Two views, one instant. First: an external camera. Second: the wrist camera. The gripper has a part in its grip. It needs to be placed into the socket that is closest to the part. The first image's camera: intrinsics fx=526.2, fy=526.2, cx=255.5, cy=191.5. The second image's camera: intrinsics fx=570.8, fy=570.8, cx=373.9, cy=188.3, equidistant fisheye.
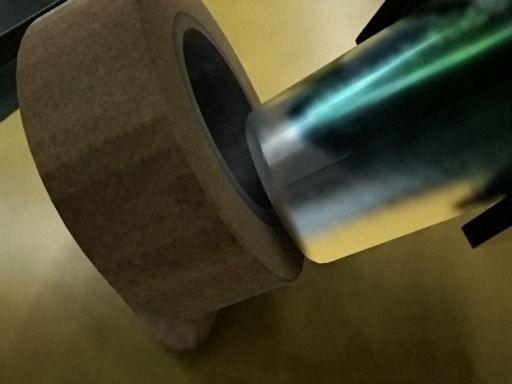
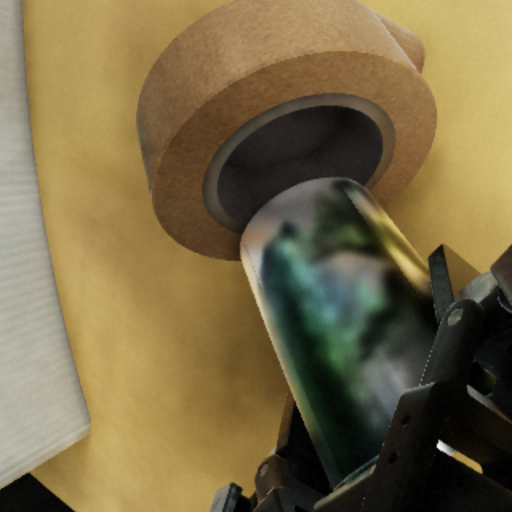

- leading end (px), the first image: [279, 190]
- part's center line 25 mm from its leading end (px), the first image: [354, 155]
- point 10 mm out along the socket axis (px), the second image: [313, 195]

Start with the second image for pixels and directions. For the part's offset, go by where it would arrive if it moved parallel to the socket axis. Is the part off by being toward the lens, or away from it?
Away from the lens, 25.0 mm.

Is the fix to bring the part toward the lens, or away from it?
Toward the lens, 25.0 mm.
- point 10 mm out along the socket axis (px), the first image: [266, 105]
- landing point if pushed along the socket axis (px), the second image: [301, 219]
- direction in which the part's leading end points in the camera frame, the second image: [-0.47, -0.70, 0.54]

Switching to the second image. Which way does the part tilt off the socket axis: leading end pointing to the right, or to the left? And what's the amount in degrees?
4° left

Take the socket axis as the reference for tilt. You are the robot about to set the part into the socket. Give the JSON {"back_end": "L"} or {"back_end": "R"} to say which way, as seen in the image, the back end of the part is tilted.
{"back_end": "R"}
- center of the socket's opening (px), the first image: [235, 120]
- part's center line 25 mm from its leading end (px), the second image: [333, 277]
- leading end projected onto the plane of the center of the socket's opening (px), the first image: [274, 193]
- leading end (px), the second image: [303, 223]
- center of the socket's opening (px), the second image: [302, 172]
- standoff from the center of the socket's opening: 1.9 mm

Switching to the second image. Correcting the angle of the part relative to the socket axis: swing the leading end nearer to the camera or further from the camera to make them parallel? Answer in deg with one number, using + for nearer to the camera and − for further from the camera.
1
